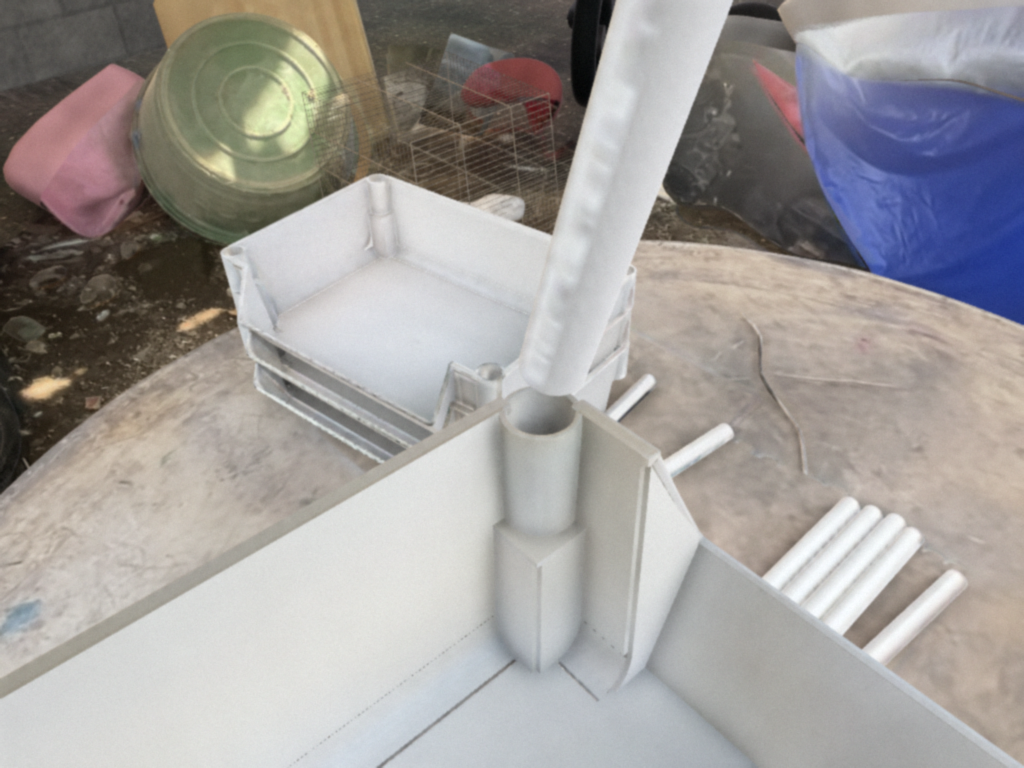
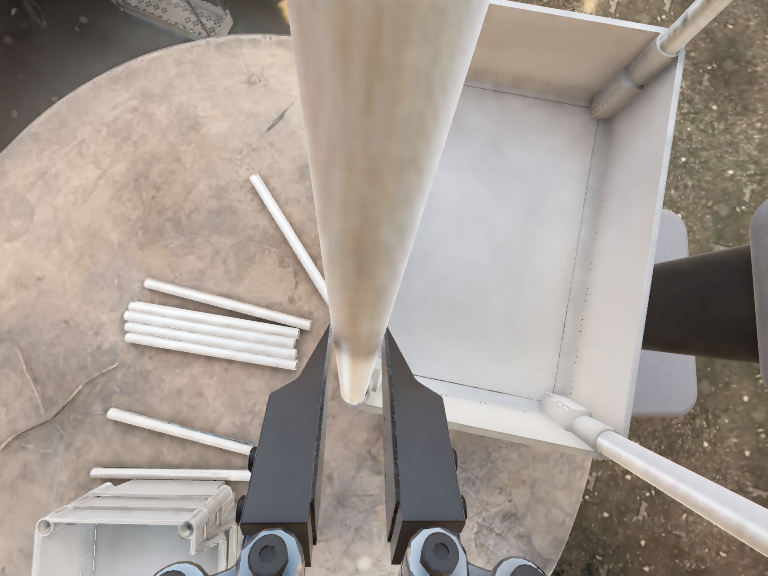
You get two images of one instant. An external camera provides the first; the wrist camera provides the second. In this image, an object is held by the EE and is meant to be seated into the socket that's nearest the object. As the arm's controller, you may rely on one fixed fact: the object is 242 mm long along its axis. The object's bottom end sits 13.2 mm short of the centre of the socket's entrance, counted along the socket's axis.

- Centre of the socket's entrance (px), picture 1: (540, 411)
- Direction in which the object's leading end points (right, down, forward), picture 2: [-0.08, 0.37, 0.93]
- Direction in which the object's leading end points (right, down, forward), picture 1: [-0.16, 0.58, 0.80]
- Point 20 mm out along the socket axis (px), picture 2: (351, 398)
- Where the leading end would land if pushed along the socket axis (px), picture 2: (355, 386)

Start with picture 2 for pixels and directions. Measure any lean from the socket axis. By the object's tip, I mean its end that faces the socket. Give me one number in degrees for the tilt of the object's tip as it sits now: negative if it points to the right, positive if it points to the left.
+6°

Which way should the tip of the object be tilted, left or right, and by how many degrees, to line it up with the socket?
Right, 6 degrees
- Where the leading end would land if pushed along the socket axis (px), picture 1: (551, 416)
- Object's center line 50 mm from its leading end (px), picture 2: (354, 376)
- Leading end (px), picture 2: (353, 390)
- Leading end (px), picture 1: (552, 368)
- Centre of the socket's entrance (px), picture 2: (355, 391)

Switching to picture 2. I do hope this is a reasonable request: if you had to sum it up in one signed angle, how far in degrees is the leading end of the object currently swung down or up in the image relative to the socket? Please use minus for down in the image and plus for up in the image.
-17°

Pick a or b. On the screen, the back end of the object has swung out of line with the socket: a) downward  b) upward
b

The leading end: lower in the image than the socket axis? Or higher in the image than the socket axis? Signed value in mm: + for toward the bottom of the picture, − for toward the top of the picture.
-3
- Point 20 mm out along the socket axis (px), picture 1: (541, 335)
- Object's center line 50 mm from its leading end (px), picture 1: (615, 177)

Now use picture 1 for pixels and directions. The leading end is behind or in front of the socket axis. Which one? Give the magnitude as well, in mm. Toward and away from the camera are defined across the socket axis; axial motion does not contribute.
In front, 2 mm
